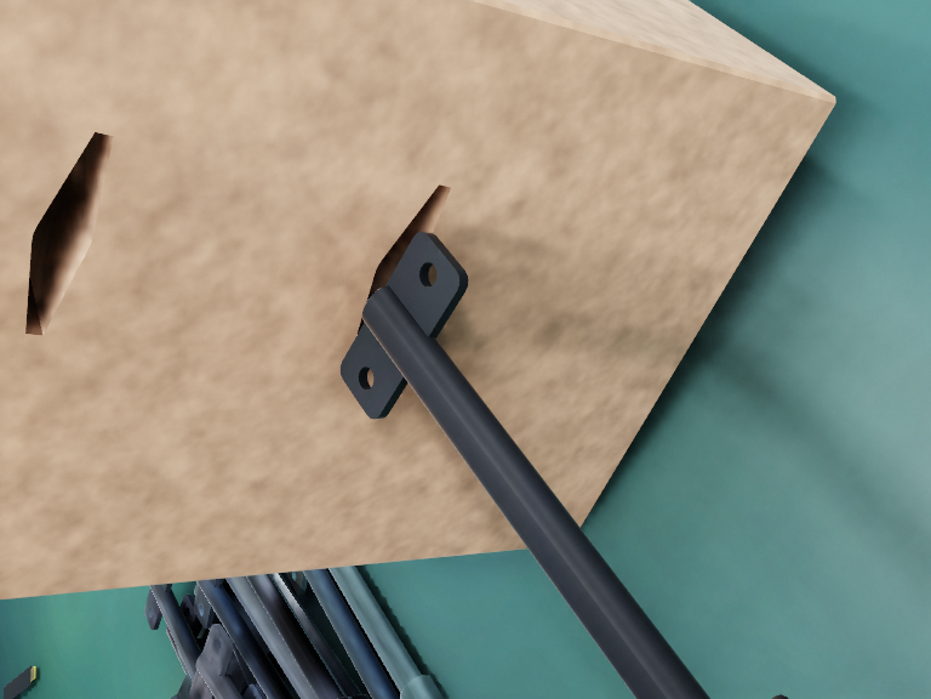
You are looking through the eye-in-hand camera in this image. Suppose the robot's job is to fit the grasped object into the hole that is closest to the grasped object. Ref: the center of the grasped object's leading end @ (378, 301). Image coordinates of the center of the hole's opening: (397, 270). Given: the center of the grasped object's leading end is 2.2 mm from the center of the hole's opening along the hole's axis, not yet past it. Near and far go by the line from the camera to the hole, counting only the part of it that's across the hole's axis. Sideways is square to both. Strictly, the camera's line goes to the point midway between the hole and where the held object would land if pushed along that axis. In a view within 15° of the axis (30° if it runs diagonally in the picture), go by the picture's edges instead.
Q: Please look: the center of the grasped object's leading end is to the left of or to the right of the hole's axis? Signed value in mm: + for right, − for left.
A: -3.1

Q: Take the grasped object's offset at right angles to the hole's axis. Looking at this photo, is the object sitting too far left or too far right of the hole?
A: It's sitting too far left.

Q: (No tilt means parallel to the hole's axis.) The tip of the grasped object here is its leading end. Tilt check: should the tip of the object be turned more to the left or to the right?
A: right

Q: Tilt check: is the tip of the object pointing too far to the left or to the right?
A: left

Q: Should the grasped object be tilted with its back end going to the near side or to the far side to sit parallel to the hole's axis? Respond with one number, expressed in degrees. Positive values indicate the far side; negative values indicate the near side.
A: -12

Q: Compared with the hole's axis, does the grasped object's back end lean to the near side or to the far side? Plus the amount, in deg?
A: far side, 12 degrees

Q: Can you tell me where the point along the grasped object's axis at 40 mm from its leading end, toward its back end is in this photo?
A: (643, 659)

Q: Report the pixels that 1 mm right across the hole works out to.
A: 10.5

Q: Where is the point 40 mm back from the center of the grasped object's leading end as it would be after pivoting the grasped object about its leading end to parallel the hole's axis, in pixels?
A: (594, 649)

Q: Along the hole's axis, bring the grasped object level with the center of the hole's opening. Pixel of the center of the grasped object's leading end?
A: (370, 288)
